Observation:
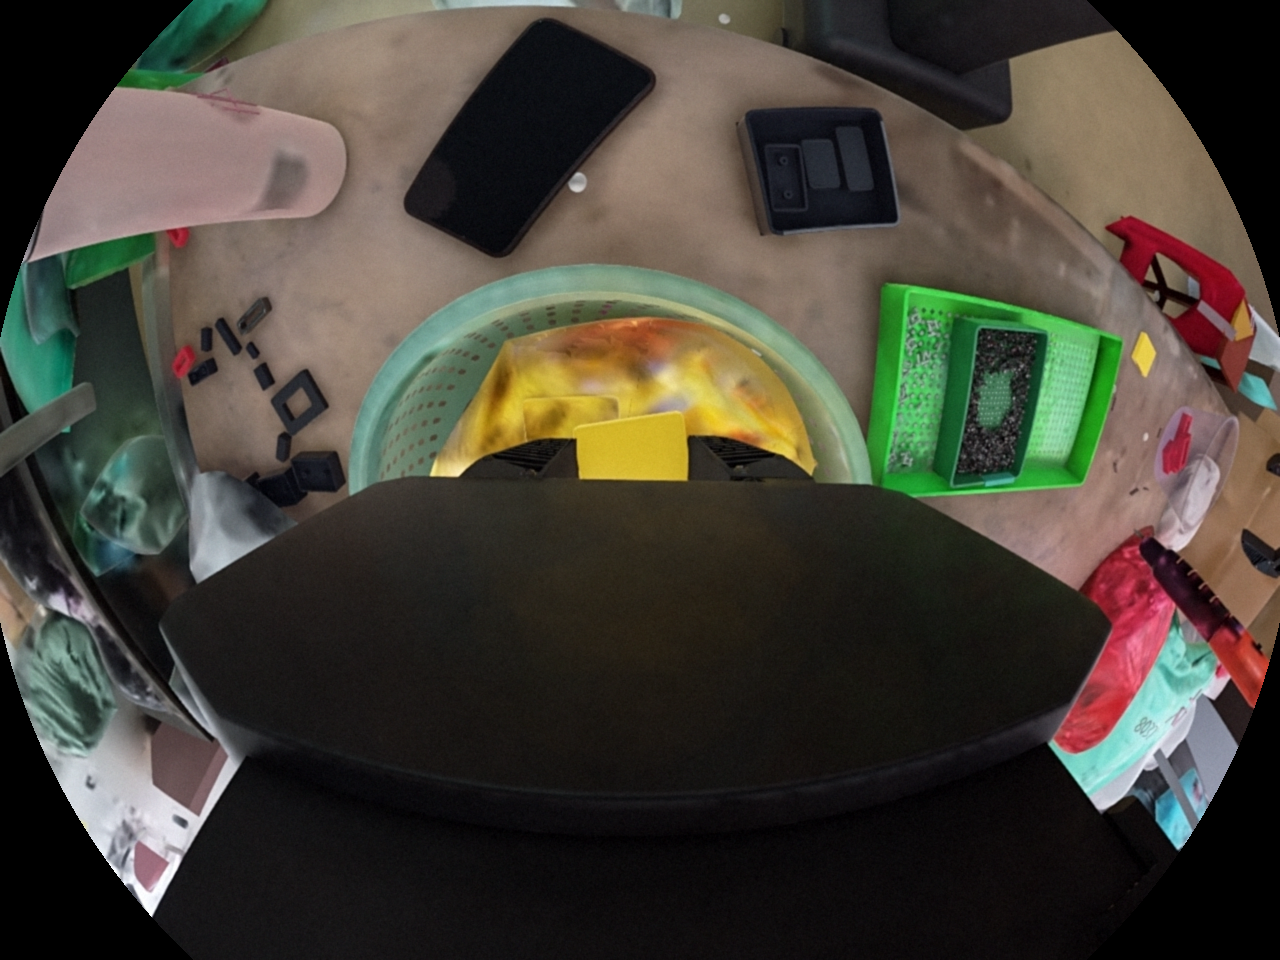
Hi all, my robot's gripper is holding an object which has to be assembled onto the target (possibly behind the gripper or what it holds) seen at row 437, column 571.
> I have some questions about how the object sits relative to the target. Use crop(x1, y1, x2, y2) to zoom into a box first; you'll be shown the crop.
crop(480, 240, 840, 600)
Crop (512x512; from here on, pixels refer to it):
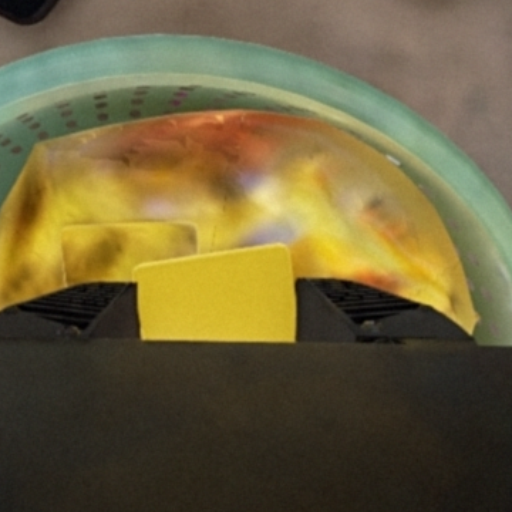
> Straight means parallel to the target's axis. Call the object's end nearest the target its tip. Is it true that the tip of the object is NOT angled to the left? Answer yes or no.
yes
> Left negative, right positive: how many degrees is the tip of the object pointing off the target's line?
2.8°
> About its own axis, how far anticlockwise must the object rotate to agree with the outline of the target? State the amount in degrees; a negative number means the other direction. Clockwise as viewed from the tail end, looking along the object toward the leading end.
-7.3
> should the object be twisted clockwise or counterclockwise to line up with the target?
clockwise
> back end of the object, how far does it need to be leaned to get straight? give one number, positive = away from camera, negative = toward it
+14.4°
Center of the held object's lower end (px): [218, 312]
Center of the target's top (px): [130, 281]
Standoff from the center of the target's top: 19 mm
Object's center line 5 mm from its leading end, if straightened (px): [218, 321]
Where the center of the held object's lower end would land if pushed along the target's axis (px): [219, 283]
